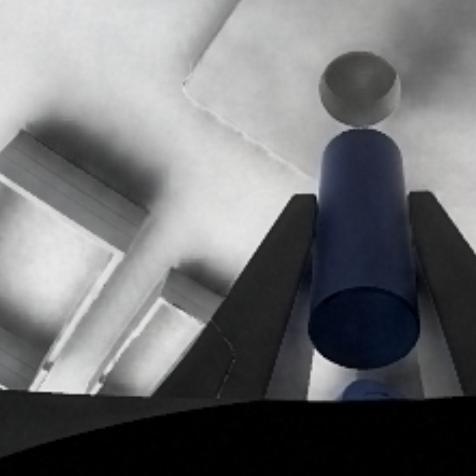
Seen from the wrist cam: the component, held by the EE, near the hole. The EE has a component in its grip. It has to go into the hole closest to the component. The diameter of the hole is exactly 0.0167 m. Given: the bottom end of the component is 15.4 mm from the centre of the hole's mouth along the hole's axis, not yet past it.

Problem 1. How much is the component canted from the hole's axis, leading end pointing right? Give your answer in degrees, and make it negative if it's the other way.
0
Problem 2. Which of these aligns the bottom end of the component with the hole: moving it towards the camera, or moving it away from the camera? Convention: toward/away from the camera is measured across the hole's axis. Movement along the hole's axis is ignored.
towards
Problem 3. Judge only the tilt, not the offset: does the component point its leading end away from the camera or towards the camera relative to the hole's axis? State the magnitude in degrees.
towards, 4°
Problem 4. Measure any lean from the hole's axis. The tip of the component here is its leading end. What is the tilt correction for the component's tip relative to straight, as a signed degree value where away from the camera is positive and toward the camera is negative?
+4°
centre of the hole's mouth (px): (360, 89)
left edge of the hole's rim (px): (319, 89)
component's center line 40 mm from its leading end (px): (363, 292)
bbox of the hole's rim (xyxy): [320, 51, 400, 126]
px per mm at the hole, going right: 4.8
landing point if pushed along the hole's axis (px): (361, 132)
